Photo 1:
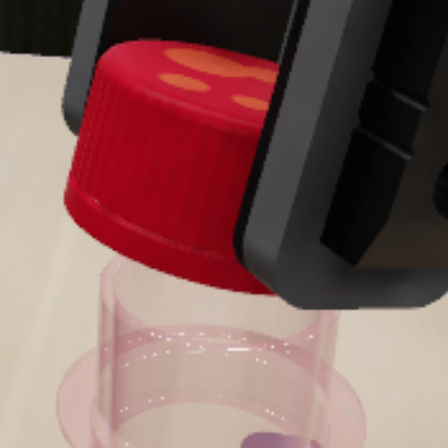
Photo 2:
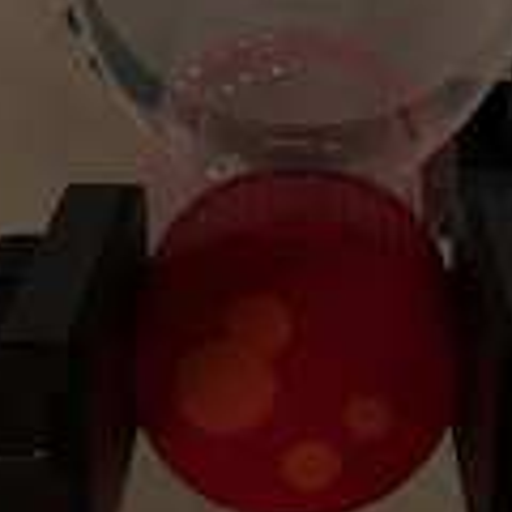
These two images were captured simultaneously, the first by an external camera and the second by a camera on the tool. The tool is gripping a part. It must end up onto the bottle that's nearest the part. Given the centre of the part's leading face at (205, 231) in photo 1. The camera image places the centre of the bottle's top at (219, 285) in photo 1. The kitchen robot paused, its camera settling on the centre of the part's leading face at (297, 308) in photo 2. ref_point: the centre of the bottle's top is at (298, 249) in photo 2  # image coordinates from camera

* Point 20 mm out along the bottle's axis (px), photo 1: (237, 104)
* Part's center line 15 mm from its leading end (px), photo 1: (244, 90)
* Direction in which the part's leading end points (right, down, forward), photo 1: [-0.23, 0.92, 0.31]
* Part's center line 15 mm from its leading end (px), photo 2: (297, 377)
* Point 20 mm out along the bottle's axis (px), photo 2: (300, 376)
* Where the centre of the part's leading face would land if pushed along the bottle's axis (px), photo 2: (296, 269)
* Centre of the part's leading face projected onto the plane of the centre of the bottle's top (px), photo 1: (200, 288)
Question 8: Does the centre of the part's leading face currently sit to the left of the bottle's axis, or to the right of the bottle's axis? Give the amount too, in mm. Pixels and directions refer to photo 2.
0 mm
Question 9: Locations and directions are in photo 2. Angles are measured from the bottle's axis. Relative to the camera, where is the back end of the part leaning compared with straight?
Toward the camera
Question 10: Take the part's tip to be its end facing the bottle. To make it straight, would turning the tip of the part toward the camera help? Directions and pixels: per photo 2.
Yes
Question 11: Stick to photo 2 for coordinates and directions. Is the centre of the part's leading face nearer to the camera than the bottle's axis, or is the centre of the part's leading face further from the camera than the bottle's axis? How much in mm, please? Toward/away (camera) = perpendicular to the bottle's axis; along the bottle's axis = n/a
Further, 2 mm
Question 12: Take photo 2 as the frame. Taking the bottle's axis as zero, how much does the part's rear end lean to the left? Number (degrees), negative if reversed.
0
